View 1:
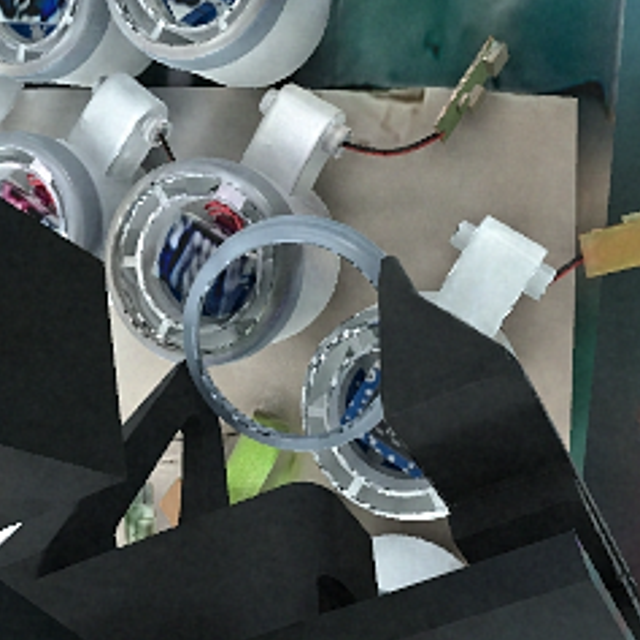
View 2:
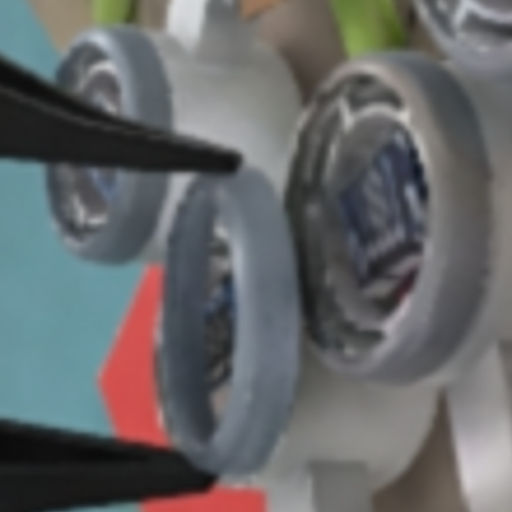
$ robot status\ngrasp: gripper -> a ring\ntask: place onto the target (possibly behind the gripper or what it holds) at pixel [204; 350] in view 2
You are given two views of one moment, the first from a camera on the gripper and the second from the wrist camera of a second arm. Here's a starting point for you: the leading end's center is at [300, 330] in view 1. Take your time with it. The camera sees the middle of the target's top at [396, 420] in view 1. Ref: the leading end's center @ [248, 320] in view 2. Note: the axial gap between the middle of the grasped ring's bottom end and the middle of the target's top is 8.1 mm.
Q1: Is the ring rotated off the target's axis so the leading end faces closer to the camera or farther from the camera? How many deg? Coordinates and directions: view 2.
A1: 11° closer

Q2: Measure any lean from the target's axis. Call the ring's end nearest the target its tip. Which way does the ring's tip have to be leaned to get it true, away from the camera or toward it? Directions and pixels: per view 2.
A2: Away

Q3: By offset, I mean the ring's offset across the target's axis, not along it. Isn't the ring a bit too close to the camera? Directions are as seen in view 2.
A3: Yes
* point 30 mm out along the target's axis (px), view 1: [367, 454]
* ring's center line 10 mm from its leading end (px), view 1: [292, 341]
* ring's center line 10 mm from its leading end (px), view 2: [202, 320]
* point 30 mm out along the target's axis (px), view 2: [85, 344]
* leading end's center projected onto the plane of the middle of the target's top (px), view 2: [280, 322]
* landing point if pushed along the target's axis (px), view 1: [310, 325]

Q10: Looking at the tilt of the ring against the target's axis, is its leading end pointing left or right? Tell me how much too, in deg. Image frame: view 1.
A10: 9° left

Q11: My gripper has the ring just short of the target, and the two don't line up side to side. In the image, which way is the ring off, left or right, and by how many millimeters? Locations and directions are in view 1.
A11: Left, 23.6 mm

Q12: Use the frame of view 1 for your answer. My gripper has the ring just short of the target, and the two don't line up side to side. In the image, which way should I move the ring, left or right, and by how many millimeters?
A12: Right, 23.6 mm
